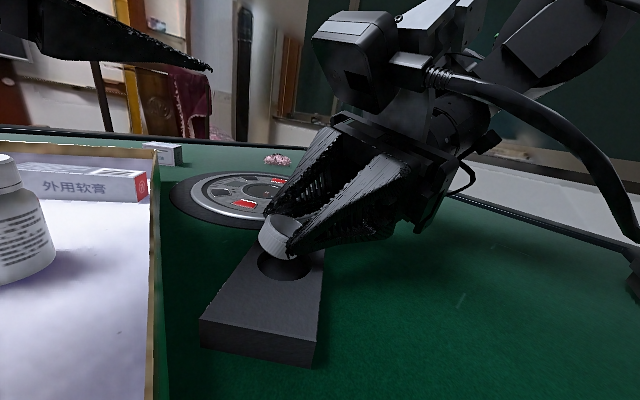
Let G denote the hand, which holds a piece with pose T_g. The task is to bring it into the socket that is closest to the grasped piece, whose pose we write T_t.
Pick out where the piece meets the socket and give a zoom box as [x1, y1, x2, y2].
[200, 190, 330, 320]
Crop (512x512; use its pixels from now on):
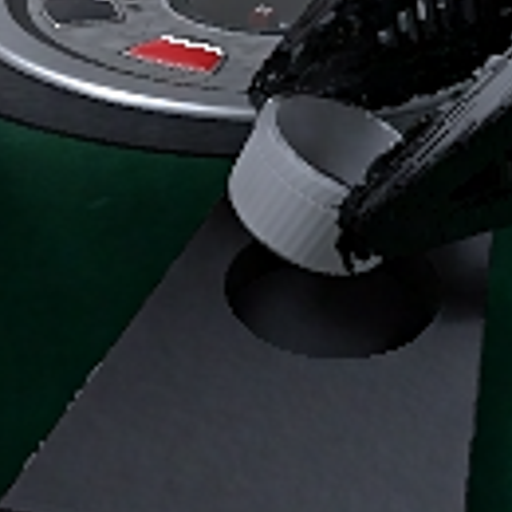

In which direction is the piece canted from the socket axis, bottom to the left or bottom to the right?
Left

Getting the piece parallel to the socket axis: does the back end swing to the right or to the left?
Left

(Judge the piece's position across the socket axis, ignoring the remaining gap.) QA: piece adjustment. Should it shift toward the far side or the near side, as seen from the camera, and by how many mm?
Near side, 8 mm

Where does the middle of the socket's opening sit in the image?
(336, 281)

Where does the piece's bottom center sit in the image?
(308, 214)

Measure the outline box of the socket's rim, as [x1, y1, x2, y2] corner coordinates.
[224, 220, 442, 359]

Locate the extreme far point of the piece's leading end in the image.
(316, 169)

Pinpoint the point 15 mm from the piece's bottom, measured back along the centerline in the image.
(348, 146)

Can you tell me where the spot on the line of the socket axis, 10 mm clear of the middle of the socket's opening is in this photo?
(342, 231)

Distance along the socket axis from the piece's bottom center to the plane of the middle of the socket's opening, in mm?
7 mm
